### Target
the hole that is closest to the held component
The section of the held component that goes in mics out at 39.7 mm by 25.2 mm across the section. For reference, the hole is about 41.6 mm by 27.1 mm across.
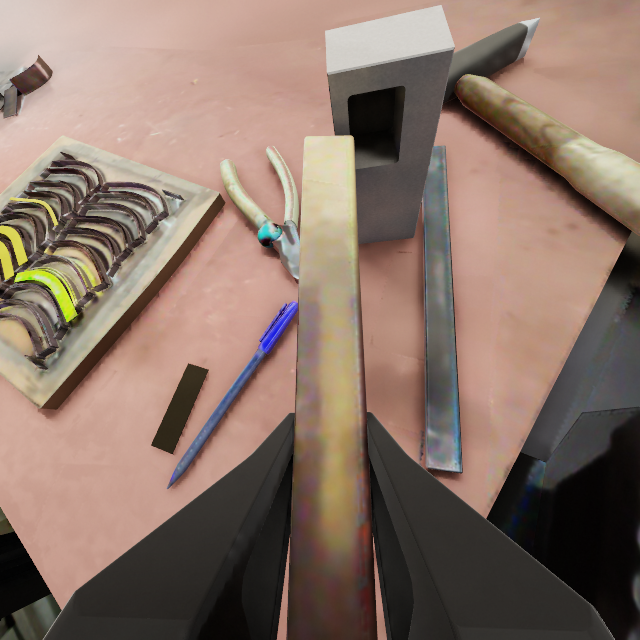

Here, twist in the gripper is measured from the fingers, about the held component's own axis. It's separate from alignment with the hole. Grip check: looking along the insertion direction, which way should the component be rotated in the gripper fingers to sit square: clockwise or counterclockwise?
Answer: Counterclockwise
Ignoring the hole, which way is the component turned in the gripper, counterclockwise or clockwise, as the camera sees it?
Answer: It's turned clockwise in the gripper.
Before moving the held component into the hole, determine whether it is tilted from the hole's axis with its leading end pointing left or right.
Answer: Right
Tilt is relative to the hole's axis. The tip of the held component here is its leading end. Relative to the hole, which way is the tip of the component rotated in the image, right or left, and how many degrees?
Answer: Right, 2 degrees
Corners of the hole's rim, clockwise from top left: (346, 96), (406, 84), (398, 162), (352, 169)
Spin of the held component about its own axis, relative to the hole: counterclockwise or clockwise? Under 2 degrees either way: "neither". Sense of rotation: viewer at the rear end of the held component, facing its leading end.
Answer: Clockwise
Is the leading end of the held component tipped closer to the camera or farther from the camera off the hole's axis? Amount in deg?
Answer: 1 degree closer
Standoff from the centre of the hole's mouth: 10.1 mm
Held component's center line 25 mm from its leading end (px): (329, 203)
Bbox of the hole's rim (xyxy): [346, 84, 406, 169]
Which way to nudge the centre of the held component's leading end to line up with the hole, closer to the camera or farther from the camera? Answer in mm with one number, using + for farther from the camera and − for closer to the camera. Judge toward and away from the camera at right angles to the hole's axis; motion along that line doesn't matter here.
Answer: -7.9
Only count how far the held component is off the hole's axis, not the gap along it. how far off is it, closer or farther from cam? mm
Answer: farther, 7.9 mm
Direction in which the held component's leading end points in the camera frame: [0.01, -0.94, 0.35]
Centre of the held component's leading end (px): (328, 167)
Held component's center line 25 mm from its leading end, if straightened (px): (330, 202)
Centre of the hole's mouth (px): (375, 133)
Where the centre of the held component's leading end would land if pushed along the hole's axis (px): (328, 154)
